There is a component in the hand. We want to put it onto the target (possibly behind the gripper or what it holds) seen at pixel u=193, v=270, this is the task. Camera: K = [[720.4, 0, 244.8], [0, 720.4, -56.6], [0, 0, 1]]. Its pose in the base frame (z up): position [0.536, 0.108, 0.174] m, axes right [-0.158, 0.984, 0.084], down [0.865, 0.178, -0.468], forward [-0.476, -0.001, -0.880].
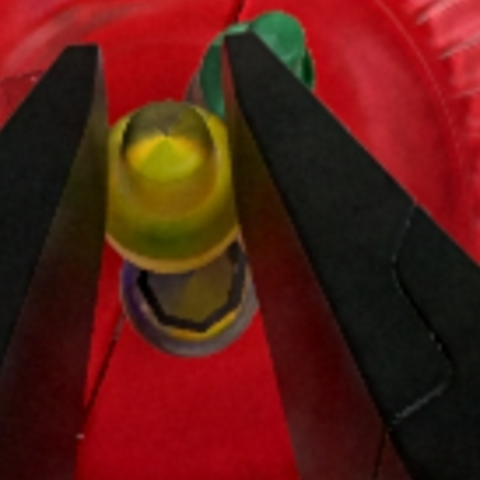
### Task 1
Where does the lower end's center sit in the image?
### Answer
[172, 196]
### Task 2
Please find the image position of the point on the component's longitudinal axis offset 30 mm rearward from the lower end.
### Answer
[167, 142]
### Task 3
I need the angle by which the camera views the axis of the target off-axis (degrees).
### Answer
4 degrees
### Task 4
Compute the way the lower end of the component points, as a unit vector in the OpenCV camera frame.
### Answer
[-0.07, 0.50, 0.86]
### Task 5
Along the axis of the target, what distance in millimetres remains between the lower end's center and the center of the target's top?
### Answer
Hard to tell when looking along the axis: roughly 1 to 14 mm. A look from the side would settle it.
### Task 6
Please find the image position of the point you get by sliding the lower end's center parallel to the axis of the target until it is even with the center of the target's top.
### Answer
[172, 204]
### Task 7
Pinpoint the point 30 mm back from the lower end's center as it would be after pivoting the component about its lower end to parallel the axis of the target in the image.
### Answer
[171, 152]
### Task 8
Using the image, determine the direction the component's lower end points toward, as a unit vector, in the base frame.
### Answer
[0.03, 0.02, -1.00]
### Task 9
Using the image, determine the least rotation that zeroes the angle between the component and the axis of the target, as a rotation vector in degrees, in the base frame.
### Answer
[-1, 2, 0]
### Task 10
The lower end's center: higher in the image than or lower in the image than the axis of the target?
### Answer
Higher
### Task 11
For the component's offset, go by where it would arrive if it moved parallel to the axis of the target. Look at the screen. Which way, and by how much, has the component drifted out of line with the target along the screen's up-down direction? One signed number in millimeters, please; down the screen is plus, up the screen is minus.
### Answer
-9.3 mm
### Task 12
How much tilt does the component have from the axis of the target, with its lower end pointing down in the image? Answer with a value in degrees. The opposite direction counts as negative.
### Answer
+2
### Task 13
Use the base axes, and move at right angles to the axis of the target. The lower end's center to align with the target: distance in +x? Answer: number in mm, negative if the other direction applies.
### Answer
+8.6
